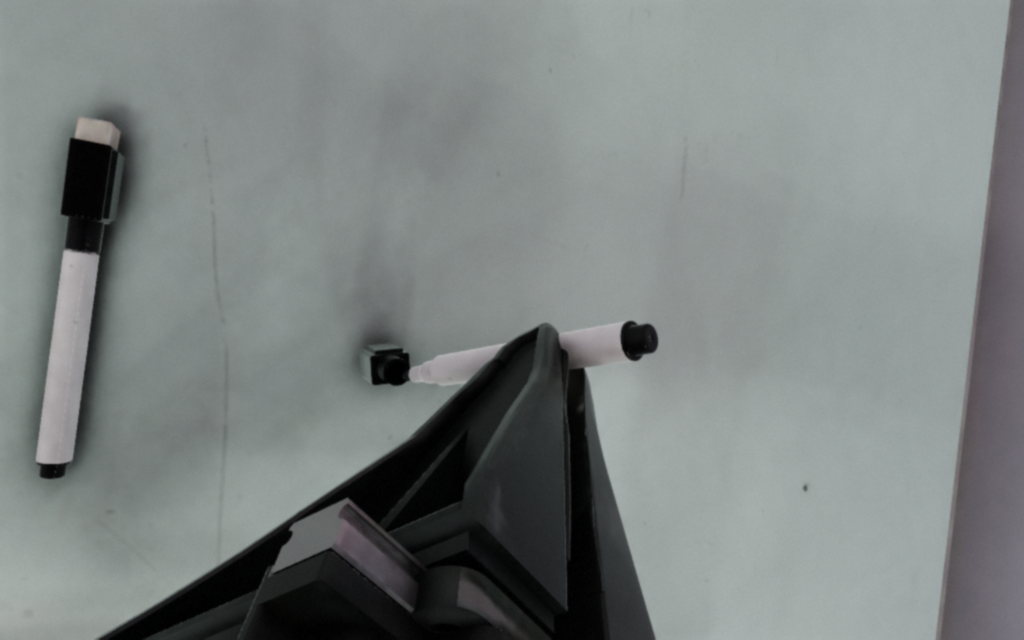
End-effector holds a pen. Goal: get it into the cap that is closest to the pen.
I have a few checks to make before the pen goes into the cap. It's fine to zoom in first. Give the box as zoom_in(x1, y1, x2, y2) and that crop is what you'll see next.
zoom_in(350, 340, 460, 450)
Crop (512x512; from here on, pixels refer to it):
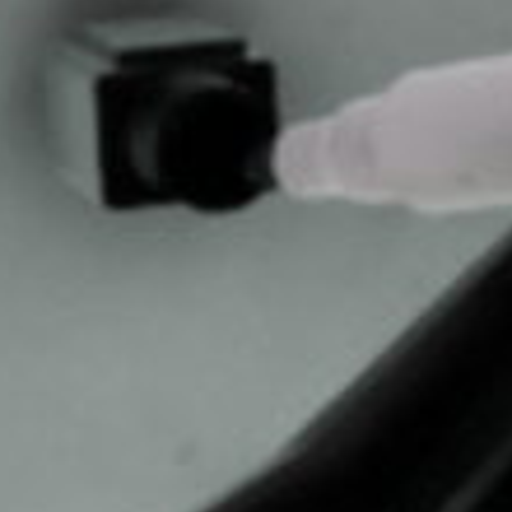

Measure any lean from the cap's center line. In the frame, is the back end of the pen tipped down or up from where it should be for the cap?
up

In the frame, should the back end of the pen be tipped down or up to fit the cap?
down

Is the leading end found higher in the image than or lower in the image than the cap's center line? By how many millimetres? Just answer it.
Lower, 0.1 mm

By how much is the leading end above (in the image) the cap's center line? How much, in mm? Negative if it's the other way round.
-0.1

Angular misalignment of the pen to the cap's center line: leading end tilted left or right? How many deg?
Left, 24.6 deg

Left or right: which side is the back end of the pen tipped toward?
Right
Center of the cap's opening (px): (219, 150)
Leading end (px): (253, 168)
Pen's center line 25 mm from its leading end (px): (497, 131)
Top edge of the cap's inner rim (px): (219, 98)
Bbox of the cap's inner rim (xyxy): [168, 99, 269, 201]
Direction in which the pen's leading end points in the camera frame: [-0.73, 0.16, 0.66]
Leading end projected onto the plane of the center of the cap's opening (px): (221, 151)
